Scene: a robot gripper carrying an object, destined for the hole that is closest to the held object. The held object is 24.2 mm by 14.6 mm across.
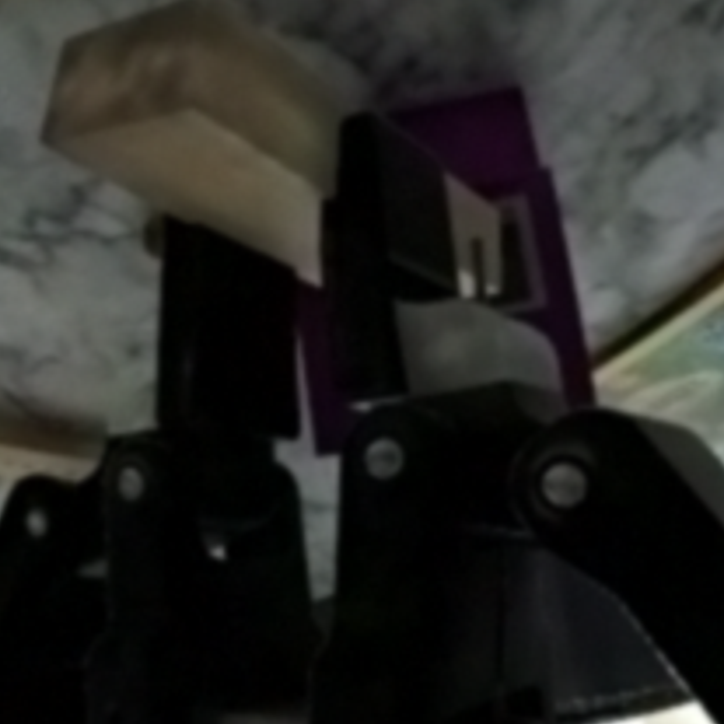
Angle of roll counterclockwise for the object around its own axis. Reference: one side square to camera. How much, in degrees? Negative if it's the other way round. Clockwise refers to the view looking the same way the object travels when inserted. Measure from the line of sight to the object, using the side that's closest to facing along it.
34
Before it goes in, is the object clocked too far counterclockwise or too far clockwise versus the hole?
clockwise
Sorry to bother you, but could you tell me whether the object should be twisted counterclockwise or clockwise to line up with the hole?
Counterclockwise
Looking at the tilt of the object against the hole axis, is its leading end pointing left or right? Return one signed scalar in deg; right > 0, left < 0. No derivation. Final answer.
22
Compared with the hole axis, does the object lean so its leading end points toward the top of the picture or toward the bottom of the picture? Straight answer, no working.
down
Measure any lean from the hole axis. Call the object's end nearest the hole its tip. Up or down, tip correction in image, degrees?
Up 14°
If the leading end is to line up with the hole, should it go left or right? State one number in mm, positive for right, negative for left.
0.7
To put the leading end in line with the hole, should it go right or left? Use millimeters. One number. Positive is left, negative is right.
-0.7
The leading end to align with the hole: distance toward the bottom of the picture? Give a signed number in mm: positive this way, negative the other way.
0.1
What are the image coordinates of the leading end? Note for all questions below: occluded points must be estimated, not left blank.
[435, 262]
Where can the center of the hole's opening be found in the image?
[448, 266]
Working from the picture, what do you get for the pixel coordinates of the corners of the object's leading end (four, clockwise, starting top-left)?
[375, 233], [500, 210], [502, 292], [372, 311]
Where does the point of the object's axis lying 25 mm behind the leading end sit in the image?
[357, 218]
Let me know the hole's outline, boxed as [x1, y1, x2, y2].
[367, 204, 532, 327]
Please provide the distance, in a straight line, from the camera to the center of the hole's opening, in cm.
17.4 cm
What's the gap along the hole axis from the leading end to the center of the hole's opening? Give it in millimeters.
Can't tell exactly from nearly end-on: probably 6 to 24 mm. A look from the side would help.
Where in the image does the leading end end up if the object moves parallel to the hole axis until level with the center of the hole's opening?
[444, 266]
